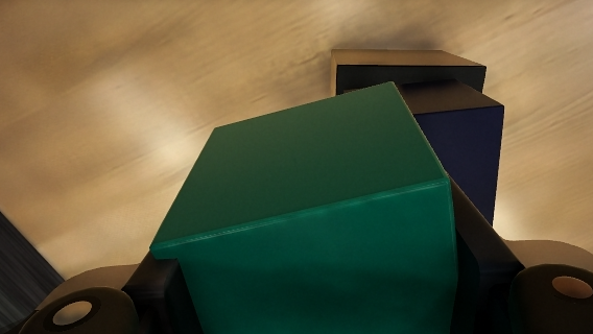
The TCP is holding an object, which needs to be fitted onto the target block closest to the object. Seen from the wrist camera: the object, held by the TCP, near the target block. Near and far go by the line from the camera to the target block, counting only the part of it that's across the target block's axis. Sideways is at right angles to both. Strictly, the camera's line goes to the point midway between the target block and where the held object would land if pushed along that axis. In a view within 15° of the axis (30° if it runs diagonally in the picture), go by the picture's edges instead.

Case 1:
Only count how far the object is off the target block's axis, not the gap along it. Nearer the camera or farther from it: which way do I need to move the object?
Farther from it.

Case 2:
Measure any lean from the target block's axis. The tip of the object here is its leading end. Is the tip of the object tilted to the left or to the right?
The tip is tilted to the right.

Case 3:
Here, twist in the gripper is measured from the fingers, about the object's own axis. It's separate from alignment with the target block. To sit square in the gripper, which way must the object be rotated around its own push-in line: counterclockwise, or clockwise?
It must be rotated clockwise, by 11.2 degrees.

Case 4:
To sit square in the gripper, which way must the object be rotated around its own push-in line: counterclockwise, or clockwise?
It must be rotated clockwise, by 11.2 degrees.

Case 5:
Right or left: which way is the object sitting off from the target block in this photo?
left

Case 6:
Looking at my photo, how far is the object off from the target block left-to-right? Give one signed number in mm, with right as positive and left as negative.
-28.6 mm

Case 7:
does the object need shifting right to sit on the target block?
yes

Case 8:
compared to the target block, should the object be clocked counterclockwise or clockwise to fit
clockwise

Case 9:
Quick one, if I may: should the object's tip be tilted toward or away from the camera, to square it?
Away

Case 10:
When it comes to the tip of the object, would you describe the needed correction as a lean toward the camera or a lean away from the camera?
Away

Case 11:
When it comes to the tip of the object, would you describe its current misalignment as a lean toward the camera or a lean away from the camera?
Toward
